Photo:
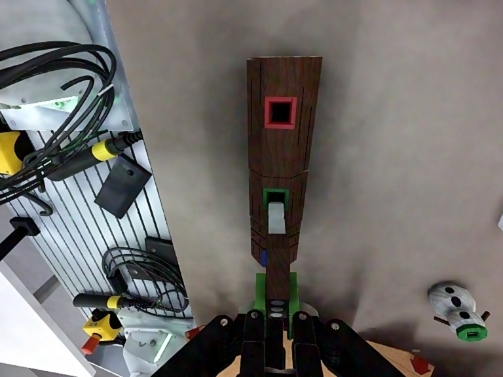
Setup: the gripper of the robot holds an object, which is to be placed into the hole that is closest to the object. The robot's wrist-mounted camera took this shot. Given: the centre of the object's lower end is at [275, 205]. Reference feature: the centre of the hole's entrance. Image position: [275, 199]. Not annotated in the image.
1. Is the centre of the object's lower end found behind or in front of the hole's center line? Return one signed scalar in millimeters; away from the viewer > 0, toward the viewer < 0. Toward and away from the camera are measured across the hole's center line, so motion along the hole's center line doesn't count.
4.5
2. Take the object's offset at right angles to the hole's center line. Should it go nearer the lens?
Yes
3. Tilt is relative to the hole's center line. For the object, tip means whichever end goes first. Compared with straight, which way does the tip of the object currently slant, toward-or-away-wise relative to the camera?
Toward the camera
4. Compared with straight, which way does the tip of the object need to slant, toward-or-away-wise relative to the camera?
Away from the camera
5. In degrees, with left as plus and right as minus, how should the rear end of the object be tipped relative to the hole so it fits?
+6°
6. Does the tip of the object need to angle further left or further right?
Further right
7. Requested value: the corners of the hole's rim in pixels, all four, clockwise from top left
[267, 191], [284, 192], [283, 207], [267, 205]
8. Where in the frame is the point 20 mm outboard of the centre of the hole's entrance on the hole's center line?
[274, 213]
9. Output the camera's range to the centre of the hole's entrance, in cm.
19.2 cm
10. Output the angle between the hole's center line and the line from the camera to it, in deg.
33
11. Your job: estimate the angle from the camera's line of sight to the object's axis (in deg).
49
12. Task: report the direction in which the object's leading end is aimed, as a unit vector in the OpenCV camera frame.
[0.05, -0.71, 0.71]
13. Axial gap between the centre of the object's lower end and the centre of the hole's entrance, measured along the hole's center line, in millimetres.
1.5 mm
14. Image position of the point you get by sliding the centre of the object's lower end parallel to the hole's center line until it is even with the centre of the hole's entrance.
[275, 204]
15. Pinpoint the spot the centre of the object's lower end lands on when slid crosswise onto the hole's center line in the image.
[275, 200]
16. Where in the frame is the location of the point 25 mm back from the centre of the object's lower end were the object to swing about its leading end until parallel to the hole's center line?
[273, 224]
